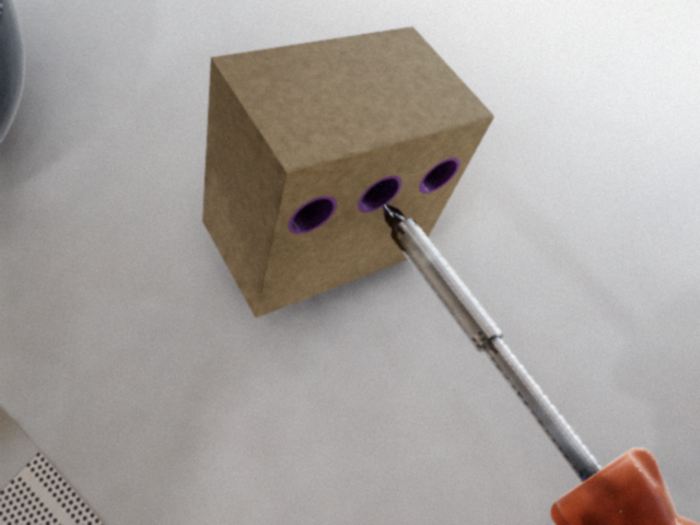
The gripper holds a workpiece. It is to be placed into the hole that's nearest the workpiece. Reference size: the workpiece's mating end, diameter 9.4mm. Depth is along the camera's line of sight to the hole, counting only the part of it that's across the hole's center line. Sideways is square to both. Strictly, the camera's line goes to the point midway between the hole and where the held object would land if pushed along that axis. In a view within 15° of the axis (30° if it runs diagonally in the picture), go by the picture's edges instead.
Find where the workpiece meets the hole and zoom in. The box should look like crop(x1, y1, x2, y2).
crop(330, 150, 470, 290)
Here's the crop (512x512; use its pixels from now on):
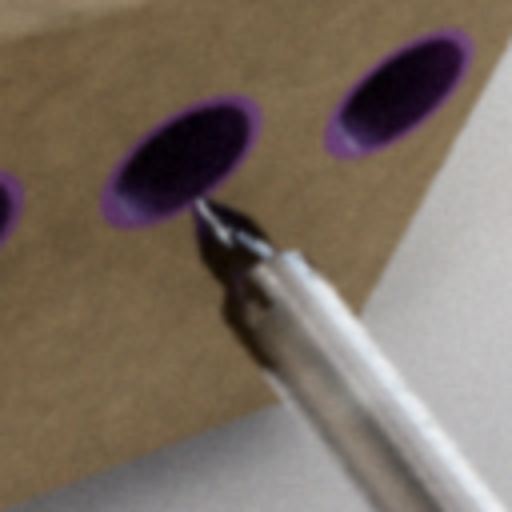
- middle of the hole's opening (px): [182, 163]
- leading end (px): [196, 200]
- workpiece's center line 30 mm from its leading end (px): [382, 440]
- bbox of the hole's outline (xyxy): [112, 105, 249, 219]
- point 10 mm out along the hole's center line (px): [240, 243]
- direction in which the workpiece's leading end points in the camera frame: [-0.51, -0.73, 0.45]
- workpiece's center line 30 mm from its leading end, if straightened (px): [379, 450]
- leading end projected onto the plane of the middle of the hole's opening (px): [180, 178]

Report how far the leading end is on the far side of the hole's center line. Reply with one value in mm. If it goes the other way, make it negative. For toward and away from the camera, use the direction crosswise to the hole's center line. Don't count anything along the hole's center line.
2.3

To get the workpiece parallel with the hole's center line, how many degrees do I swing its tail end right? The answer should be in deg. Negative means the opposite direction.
-1

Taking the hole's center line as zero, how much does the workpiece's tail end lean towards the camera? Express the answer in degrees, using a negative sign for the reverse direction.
3

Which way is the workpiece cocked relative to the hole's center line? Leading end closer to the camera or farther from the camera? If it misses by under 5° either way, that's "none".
none
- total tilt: 3°
